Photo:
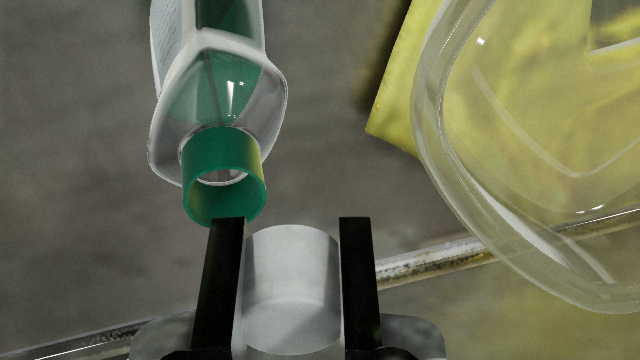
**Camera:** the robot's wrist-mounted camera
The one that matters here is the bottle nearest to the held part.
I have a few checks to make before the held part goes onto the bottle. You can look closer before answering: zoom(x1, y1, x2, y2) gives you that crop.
zoom(100, 30, 430, 360)
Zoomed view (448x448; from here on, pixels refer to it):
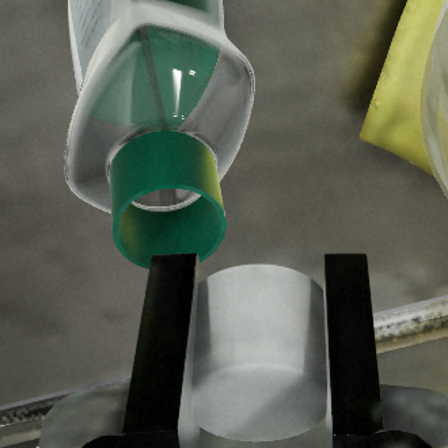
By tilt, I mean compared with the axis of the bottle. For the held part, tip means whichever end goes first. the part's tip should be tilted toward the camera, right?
no
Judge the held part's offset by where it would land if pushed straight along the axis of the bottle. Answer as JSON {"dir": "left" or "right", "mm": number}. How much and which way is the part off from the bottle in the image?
{"dir": "right", "mm": 13}
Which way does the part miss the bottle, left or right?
right
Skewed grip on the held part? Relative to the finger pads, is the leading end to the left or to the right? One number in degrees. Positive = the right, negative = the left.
0
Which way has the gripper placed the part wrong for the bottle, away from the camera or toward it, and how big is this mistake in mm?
Away from the camera, 1 mm.
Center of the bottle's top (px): (169, 229)
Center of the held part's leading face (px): (257, 306)
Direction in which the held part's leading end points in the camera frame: [-0.03, -0.75, 0.66]
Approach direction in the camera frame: [-0.17, -0.62, 0.76]
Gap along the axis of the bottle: 22 mm
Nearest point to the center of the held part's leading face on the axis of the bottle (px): (179, 315)
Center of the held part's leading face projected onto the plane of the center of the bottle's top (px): (241, 221)
